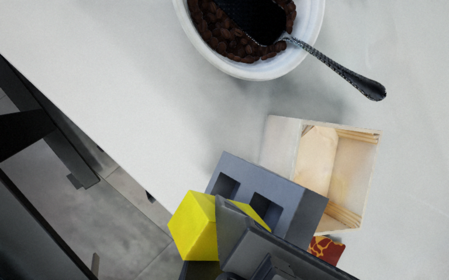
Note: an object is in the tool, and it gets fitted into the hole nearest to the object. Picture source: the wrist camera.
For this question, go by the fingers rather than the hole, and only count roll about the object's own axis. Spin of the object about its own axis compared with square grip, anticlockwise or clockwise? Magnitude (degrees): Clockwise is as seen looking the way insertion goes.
Clockwise, 1.1°
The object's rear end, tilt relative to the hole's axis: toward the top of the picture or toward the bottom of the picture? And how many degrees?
Down, 1.3°
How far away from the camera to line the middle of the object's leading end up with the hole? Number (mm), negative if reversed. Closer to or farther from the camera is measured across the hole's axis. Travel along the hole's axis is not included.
-4.9
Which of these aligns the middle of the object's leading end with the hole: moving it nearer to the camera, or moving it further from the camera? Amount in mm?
Nearer, 4.9 mm
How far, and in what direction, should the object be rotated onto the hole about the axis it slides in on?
13.2 degrees counterclockwise
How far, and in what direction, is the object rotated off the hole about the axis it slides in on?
13.2 degrees clockwise
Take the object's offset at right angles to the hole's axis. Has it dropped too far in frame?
Yes
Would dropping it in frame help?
No
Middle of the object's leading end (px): (249, 231)
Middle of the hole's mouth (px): (260, 217)
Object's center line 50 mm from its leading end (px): (198, 225)
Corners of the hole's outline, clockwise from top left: (254, 191), (284, 208), (266, 247), (239, 225)
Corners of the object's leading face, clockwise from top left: (249, 204), (272, 230), (250, 261), (229, 232)
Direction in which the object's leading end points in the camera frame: [0.70, 0.32, 0.64]
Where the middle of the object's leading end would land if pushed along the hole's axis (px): (253, 232)
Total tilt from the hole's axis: 1.7°
